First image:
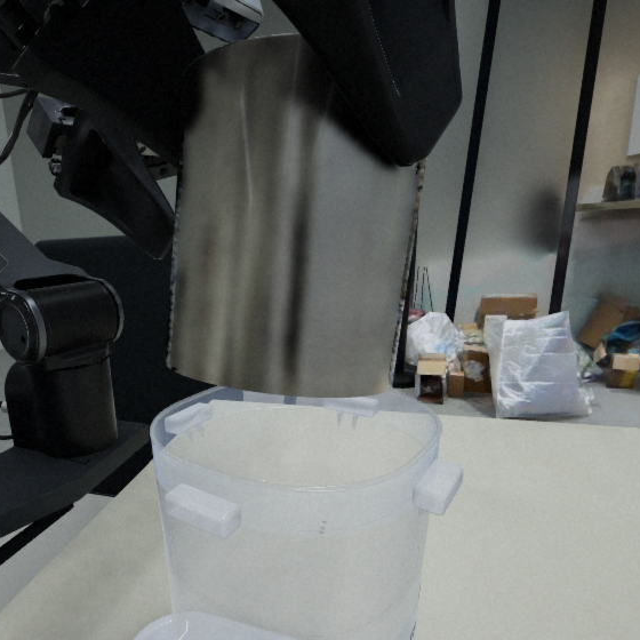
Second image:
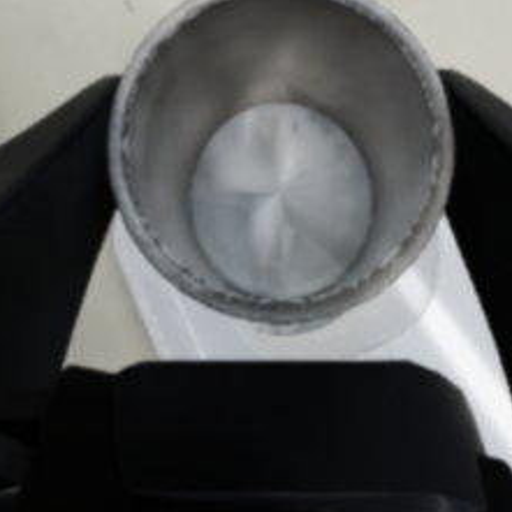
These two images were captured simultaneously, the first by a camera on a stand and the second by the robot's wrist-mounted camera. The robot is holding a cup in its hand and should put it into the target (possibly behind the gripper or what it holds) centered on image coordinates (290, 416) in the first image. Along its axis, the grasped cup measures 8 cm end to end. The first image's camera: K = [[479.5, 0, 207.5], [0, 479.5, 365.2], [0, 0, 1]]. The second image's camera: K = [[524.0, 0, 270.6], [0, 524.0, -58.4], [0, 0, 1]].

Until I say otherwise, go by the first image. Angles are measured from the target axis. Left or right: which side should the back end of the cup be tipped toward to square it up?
Left
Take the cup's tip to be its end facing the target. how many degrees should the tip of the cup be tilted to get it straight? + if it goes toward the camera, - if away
-6°
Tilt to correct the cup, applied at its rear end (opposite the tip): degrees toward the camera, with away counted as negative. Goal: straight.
6°
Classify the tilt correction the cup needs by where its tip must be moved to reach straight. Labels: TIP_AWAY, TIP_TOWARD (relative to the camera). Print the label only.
TIP_AWAY
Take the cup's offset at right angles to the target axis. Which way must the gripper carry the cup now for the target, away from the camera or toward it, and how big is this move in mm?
Toward the camera, 13 mm.
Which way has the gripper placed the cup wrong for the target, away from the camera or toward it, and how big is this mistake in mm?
Away from the camera, 13 mm.
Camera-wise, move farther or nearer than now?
Nearer
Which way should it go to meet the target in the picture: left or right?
Right
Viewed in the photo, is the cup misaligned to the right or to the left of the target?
Left
